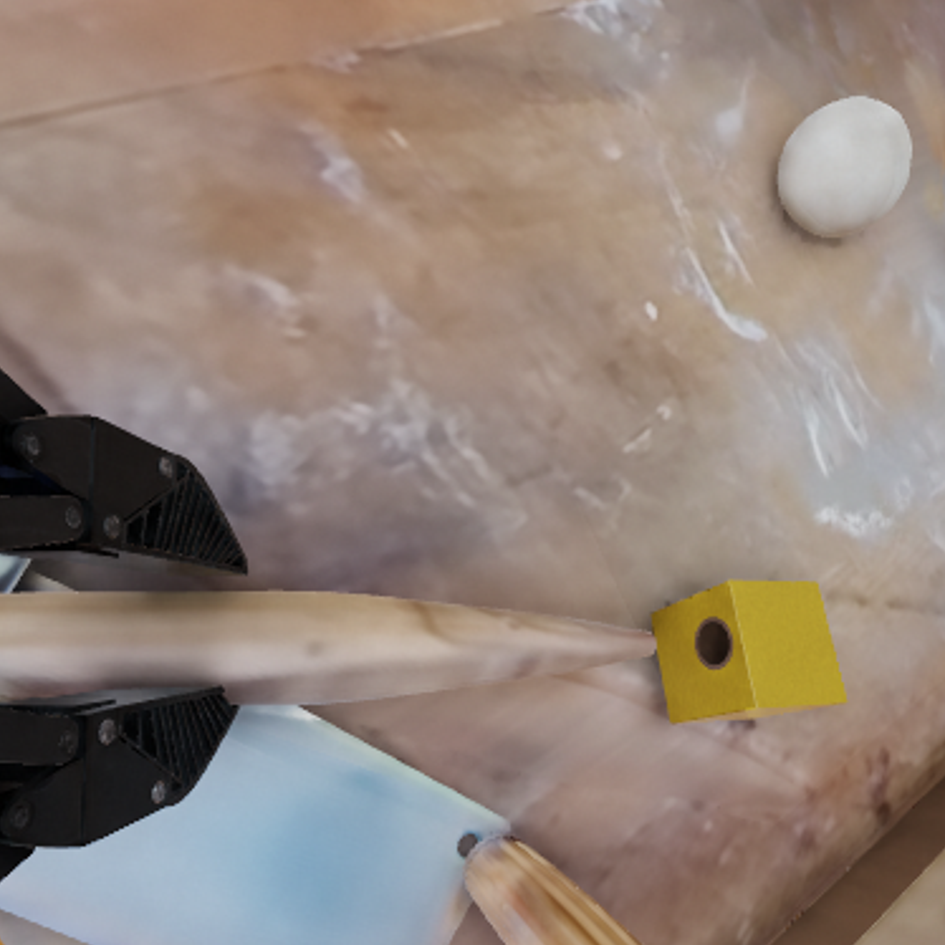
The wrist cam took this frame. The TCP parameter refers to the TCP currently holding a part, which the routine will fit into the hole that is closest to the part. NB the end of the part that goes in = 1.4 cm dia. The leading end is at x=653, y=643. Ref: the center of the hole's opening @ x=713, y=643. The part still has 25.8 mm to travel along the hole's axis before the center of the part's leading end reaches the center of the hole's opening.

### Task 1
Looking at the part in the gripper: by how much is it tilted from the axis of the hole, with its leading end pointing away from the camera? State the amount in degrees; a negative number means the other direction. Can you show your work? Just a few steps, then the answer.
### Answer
Leading end at x=653, y=643
50 mm back along its center line: x=529, y=645
If it were straight, that would be at x=529, y=645
The difference has a component of 0.4 px nearer to the camera
At about 1.45 px/mm, that's 0.4 / 1.45 = 0.3 mm
Its rear end leans asin(0.3 / 50) = 0° that way
Answer: 0

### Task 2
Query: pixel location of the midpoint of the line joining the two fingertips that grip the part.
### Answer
x=206, y=648

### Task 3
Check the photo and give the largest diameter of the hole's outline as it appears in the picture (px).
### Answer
44

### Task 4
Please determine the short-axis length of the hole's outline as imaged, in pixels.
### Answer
31

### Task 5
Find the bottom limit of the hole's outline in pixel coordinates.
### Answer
x=714, y=665

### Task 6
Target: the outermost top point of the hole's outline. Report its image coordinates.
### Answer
x=712, y=621

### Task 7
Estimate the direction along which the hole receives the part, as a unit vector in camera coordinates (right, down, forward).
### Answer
[0.93, 0.01, 0.37]

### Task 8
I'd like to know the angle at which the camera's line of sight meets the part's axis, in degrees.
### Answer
51

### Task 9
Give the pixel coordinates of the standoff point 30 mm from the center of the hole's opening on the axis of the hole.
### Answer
x=646, y=644

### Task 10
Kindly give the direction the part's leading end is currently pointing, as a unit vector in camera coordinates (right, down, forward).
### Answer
[0.93, 0.02, 0.37]

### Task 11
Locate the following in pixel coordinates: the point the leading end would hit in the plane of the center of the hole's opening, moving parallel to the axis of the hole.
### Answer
x=710, y=642

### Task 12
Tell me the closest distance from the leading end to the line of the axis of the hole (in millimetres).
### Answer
1.7
